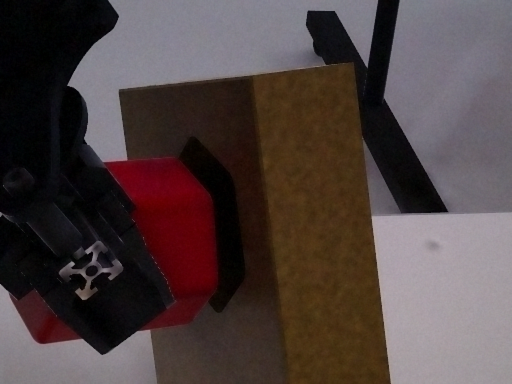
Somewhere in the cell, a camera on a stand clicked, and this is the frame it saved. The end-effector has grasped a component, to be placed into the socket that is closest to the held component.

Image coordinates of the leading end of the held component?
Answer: (186, 239)
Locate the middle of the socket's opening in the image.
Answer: (205, 224)
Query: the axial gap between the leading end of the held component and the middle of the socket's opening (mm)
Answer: 6
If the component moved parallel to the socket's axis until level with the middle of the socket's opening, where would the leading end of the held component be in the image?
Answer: (205, 236)
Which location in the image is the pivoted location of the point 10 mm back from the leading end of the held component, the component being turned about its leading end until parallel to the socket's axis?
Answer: (150, 246)
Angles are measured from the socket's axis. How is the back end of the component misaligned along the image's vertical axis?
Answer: Tilted up
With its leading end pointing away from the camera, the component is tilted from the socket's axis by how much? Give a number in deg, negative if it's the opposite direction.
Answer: 2
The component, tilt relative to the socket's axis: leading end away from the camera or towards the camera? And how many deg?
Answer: 2° away
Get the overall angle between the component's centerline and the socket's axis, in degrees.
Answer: 5
